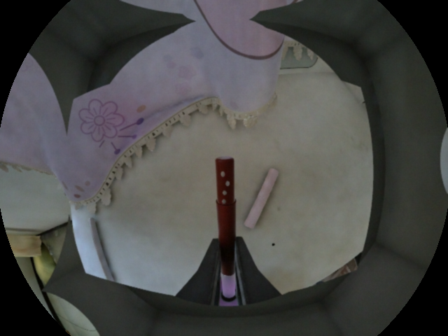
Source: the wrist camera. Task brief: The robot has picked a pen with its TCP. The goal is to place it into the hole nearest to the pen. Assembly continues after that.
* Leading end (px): (229, 293)
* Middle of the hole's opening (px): (228, 295)
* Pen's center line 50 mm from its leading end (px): (228, 263)
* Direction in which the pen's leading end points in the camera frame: [0.03, 0.96, 0.29]
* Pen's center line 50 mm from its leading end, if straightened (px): (227, 264)
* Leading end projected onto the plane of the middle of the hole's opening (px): (229, 293)
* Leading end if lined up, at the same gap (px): (228, 295)
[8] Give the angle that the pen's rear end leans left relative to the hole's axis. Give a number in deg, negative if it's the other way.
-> -1
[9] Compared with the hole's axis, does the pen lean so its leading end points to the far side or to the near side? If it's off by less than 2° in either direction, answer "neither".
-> neither
